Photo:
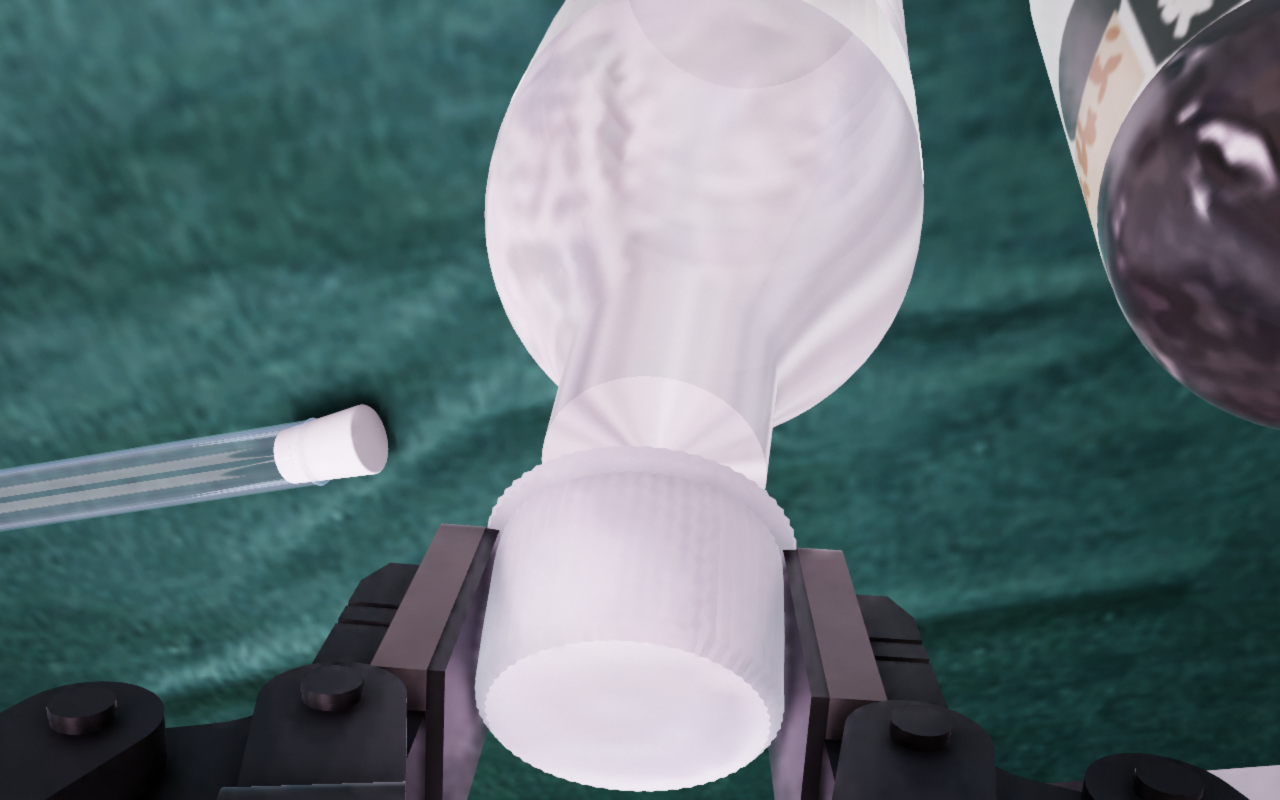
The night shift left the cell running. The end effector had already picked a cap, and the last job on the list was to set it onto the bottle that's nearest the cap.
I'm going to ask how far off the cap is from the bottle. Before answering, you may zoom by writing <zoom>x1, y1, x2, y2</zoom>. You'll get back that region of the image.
<zoom>350, 240, 910, 800</zoom>
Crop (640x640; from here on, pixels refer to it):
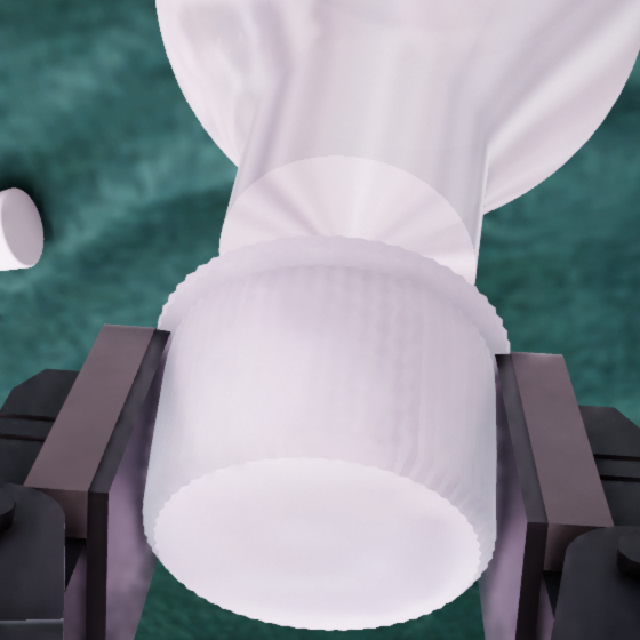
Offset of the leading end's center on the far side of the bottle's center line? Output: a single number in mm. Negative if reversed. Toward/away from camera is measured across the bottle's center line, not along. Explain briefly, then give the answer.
Leading end at (332, 352), bottle at (346, 265)
Gap along the axis ≈ 8.0 mm
Pushed straight on, it lands at (342, 301)
Its miss has a component of 35.8 px to the far side
Scale that way ≈ 7.71 px/mm
Offset = 35.8 / 7.71 = 4.6 mm
Answer: 4.6
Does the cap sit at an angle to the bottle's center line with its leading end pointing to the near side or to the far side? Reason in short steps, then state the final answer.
If it were straight, the cap would be seen about 41° from end-on
It's seen about 53° from end-on
Its tail end leans 53 - 41 = 12° to the far side, so its leading end points to the near side
Answer: Near side
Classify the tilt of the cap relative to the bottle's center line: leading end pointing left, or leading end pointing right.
Left
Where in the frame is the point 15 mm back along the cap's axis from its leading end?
(322, 482)
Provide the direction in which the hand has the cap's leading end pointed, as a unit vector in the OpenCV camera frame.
[0.07, -0.72, 0.69]
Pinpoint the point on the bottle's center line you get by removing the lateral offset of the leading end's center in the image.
(337, 316)
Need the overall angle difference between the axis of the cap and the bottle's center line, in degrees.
12
